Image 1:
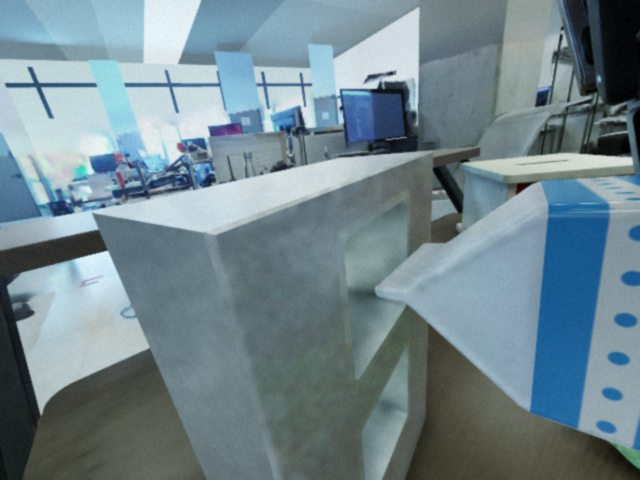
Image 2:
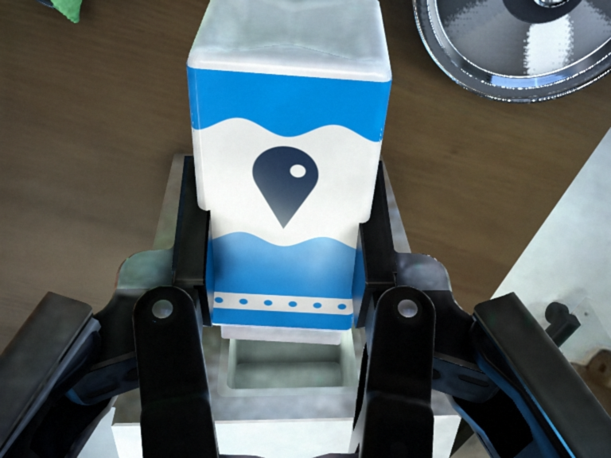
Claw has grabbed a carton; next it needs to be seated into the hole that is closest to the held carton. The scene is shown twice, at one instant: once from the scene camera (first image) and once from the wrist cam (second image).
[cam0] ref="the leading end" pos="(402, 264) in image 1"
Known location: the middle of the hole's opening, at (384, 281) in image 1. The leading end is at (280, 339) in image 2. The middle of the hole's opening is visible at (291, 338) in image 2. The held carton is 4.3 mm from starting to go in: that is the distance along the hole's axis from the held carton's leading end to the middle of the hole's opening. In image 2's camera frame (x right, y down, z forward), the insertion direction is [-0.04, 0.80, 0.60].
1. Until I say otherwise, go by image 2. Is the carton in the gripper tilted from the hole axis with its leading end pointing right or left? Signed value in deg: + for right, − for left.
-1
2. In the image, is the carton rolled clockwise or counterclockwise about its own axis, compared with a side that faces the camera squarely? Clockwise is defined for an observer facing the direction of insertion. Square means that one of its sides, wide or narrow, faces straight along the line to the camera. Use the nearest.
clockwise
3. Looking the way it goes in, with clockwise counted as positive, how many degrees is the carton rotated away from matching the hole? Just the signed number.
+5
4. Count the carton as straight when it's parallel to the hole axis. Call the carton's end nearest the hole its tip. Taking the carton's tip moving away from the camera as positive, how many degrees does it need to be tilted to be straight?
-4°
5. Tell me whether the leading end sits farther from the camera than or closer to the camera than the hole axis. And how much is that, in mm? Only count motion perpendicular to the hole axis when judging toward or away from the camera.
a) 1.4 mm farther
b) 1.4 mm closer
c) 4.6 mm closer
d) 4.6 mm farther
c
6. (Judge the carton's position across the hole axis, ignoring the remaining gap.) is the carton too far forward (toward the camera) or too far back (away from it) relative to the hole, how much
too far forward, 4.6 mm
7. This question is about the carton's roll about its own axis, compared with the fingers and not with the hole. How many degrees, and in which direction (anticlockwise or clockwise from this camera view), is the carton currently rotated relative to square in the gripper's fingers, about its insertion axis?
5°, clockwise
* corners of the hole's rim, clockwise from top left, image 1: (342, 241), (407, 197), (407, 303), (356, 383)
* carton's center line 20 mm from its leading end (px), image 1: (482, 273)
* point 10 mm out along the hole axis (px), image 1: (418, 288)
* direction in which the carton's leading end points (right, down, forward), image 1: [-0.79, -0.05, 0.61]
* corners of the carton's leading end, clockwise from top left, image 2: (223, 332), (339, 339), (339, 346), (222, 339)
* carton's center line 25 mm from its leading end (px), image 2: (283, 286)
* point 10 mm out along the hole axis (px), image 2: (292, 317)
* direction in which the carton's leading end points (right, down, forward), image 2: [-0.05, 0.75, 0.66]
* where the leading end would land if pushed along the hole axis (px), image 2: (280, 348)
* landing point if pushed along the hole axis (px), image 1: (388, 262)
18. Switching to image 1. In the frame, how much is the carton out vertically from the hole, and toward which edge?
5.7 mm, toward the top edge
